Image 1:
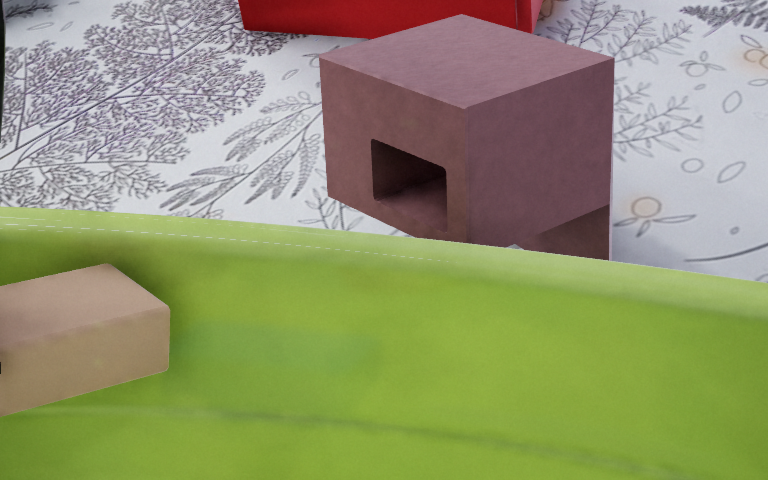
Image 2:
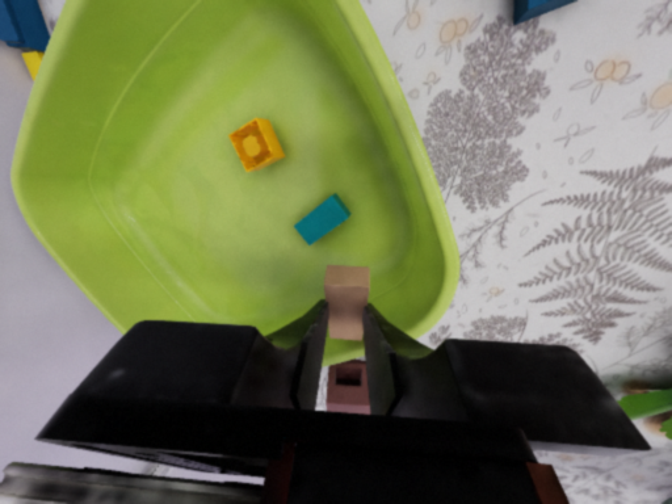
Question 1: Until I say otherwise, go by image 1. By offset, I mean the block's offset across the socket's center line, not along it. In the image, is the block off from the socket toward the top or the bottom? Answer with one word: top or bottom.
bottom
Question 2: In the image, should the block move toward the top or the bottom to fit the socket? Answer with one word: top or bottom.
top
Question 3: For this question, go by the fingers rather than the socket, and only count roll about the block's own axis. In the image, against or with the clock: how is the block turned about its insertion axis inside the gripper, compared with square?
with the clock
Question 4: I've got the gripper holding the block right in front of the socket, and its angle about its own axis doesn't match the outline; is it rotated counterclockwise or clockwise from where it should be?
It's rotated 2° clockwise from where it should be.
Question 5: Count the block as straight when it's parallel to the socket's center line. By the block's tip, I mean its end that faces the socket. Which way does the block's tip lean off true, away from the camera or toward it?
Away
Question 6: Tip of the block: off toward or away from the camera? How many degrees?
Away, 4°
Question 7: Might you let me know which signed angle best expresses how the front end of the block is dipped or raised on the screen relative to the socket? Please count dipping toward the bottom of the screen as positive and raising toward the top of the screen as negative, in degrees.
+6°
